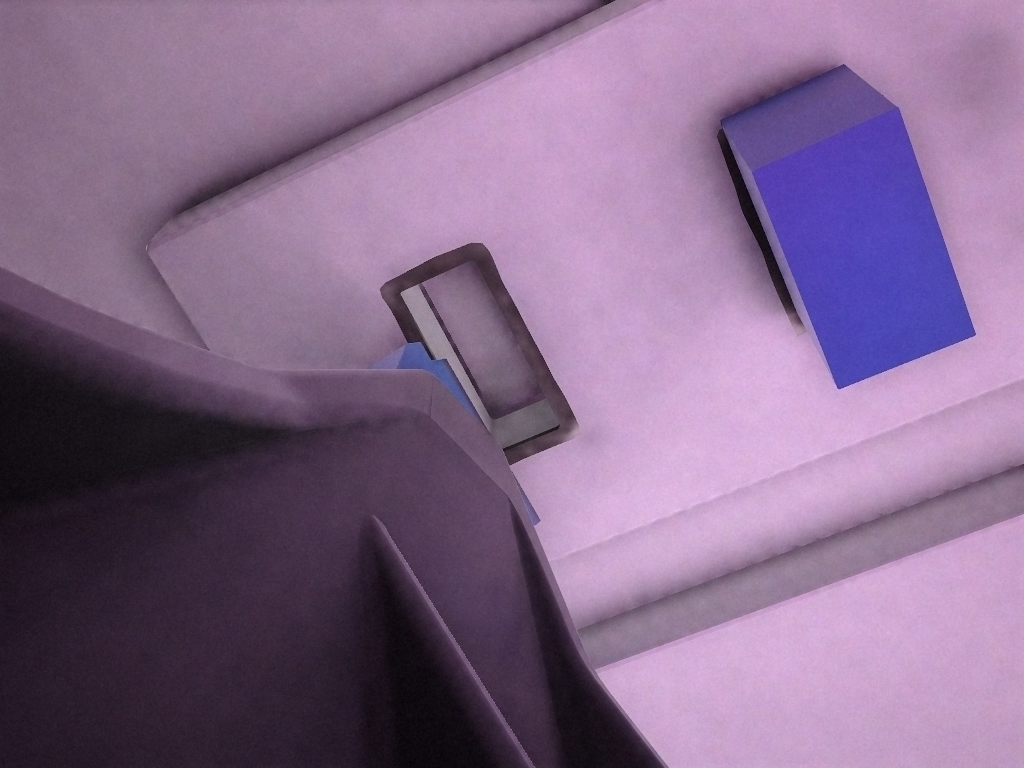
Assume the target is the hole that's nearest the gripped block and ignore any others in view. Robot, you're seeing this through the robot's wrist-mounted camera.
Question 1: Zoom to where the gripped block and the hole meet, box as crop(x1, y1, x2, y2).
crop(200, 150, 770, 720)
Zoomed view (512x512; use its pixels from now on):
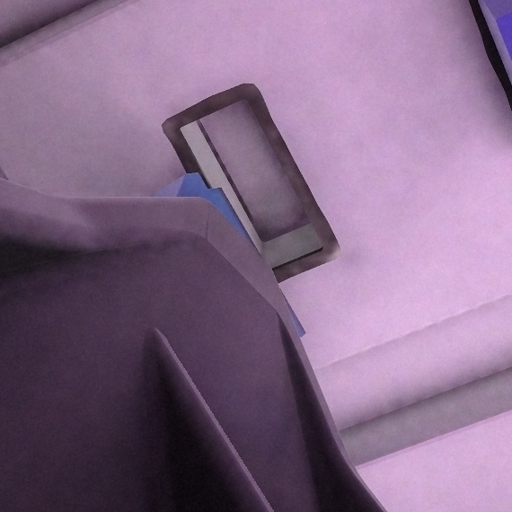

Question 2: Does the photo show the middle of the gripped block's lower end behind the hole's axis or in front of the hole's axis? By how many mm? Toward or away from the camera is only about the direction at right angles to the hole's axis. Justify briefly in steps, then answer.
Leading end at [239, 273], hole at [253, 190]
Gap along the axis ≈ 6.7 mm
Pushed straight in, it lands at [242, 245]
Its miss has a component of 55.9 px away from the viewer
Scale that way ≈ 7.86 px/mm
Offset = 55.9 / 7.86 = 7.1 mm
=> Behind, 7.1 mm

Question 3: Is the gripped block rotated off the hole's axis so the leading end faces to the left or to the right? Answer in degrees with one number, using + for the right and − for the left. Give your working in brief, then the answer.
Leading end at [239, 273]
10 mm back along its center line: [208, 286]
If it were straight, that would be at [233, 321]
The difference has a component of 28.7 px to the left
At about 9.89 px/mm, that's 28.7 / 9.89 = 2.9 mm
Its tail end leans asin(2.9 / 10) = 17° that way, so its leading end points to the right
=> +17

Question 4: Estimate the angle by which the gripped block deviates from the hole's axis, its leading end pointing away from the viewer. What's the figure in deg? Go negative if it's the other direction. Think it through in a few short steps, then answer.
Leading end at [239, 273]
10 mm back along its center line: [208, 286]
If it were straight, that would be at [233, 321]
The difference has a component of 26.7 px toward the viewer
At about 8.53 px/mm, that's 26.7 / 8.53 = 3.1 mm
Its tail end leans asin(3.1 / 10) = 18° that way, so its leading end points away from the viewer
=> +18

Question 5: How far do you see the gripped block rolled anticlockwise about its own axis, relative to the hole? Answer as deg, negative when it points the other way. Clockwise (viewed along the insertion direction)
+9

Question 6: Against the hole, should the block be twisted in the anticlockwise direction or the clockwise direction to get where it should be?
clockwise
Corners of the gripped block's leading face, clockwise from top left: [173, 215], [220, 185], [306, 333], [257, 361]
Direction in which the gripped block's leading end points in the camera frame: [0.27, -0.07, 0.96]
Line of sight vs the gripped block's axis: 20°
